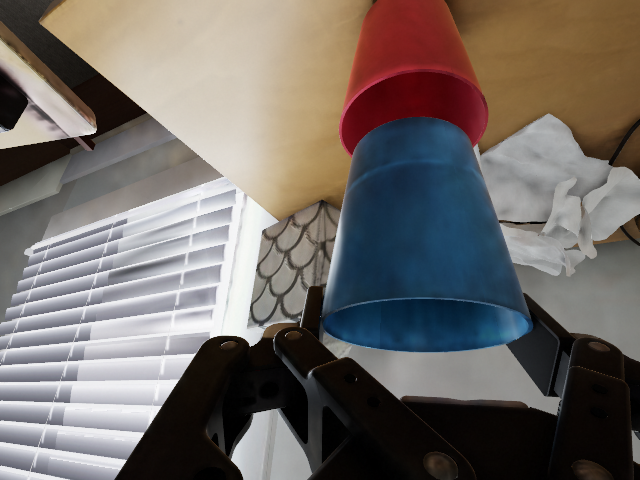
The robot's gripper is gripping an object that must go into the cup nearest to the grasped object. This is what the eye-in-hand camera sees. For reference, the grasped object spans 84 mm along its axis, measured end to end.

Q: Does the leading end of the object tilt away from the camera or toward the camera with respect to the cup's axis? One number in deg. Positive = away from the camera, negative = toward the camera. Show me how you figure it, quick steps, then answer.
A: If it were straight, the object would be seen about 51° from end-on
It's seen about 50° from end-on
Its back end leans 51 - 50 = 1° toward the camera, so its leading end points away from the camera
So: +1
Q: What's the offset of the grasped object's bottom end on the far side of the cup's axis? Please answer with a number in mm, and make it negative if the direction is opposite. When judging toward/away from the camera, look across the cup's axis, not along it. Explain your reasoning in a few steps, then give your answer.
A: Leading end at [410, 160], cup at [410, 131]
Gap along the axis ≈ 26.0 mm
Pushed straight in, it lands at [408, 120]
Its miss has a component of 10.9 px toward the camera
Scale that way ≈ 1.38 px/mm
Offset = 10.9 / 1.38 = 7.9 mm
So: -7.9
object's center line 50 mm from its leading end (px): [415, 252]
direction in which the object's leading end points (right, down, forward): [0.07, -0.88, 0.47]
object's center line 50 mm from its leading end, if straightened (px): [415, 252]
